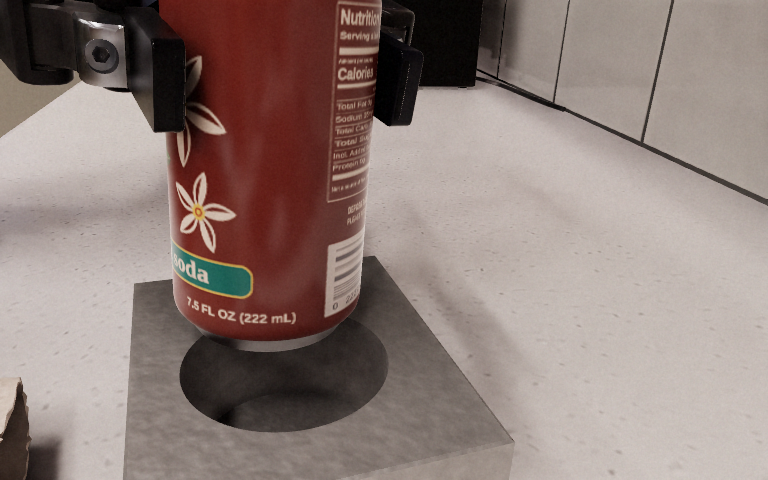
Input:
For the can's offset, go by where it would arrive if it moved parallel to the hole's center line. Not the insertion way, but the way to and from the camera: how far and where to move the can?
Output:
23.5 mm closer to the camera

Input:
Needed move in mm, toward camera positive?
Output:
23.5 mm

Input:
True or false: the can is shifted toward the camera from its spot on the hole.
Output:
False

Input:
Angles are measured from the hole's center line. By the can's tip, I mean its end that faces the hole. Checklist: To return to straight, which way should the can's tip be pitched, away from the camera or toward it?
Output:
The tip should be pitched 2° away from the camera.

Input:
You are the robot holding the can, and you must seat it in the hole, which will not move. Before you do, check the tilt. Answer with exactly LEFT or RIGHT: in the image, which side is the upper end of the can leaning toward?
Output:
RIGHT

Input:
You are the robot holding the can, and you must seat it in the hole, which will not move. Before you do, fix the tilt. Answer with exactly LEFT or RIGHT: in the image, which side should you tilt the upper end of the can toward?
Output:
LEFT

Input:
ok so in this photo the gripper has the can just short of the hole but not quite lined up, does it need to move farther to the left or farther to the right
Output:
farther to the right
